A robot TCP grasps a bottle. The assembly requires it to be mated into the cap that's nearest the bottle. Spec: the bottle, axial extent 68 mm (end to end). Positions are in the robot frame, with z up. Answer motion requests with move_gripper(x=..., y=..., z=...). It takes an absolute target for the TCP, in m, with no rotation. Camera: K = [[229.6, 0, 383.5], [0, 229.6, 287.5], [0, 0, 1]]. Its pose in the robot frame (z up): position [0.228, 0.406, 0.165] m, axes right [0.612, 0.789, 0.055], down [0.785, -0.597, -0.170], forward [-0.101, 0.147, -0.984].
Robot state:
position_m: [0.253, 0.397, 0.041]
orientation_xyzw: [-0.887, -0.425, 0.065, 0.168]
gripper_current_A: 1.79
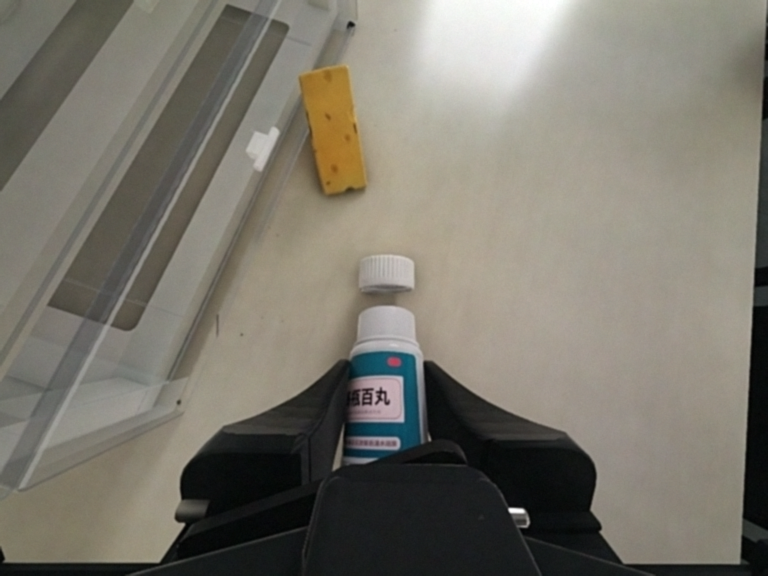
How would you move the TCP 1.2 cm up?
move_gripper(x=0.253, y=0.397, z=0.053)
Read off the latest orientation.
[-0.887, -0.425, 0.065, 0.168]
